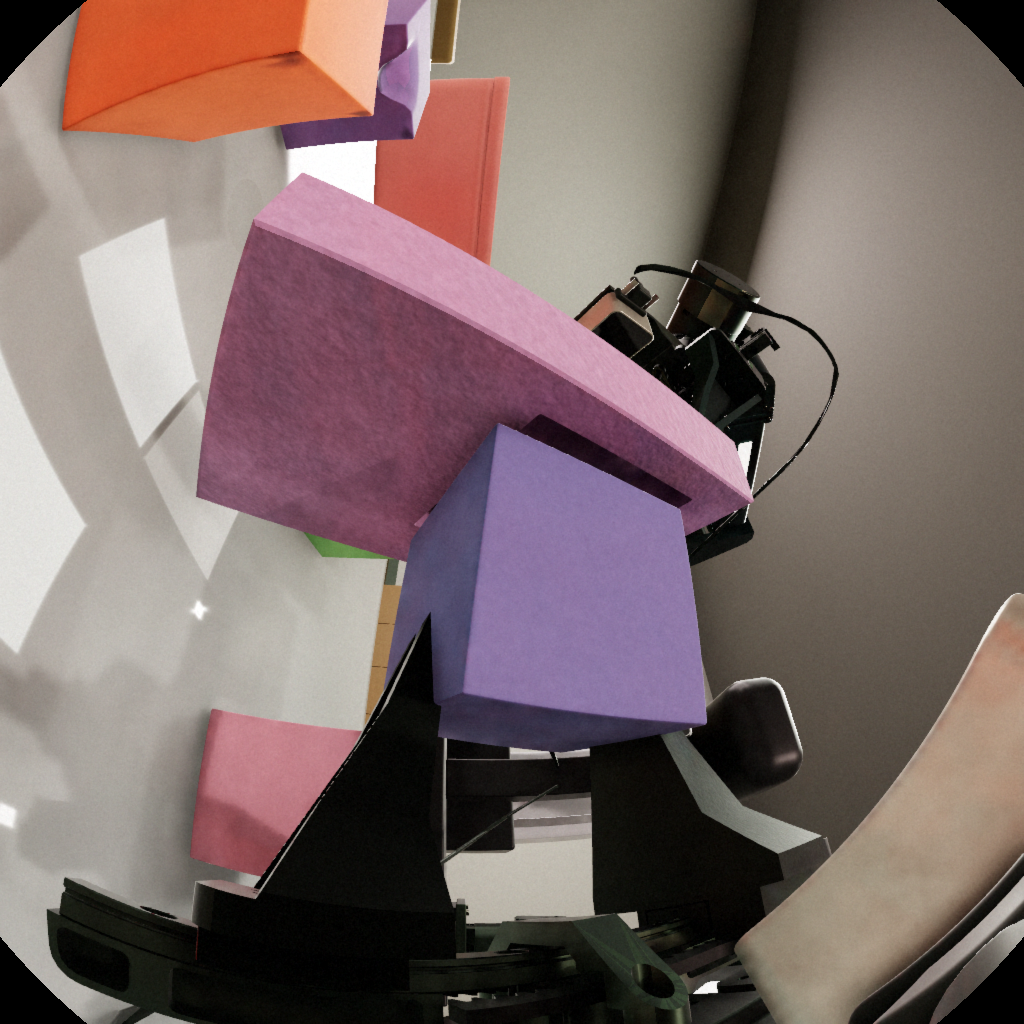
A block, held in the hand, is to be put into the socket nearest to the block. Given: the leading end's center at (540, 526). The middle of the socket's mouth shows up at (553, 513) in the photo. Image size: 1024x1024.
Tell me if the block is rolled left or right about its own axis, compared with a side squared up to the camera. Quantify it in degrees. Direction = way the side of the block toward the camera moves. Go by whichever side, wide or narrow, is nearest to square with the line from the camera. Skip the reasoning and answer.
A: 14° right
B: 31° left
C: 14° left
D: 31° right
D
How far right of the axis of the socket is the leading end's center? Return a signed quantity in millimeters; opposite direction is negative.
-4.3
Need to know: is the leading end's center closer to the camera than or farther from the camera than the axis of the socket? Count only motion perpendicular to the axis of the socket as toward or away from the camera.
closer
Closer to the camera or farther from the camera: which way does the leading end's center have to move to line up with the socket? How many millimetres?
farther, 5.4 mm
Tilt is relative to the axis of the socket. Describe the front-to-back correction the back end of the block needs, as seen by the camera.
Leaning away from the camera
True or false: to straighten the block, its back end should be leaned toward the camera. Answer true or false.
false
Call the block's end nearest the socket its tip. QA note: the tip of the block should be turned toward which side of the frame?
Left
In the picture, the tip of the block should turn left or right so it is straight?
left
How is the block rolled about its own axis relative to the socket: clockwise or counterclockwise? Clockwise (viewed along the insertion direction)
counterclockwise
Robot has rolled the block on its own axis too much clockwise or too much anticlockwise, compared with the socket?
anticlockwise
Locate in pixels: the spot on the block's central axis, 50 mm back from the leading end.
(533, 695)
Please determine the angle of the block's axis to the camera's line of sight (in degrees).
56°
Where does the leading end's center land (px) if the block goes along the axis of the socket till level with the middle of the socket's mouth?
(539, 505)
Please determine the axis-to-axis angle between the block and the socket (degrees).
7°
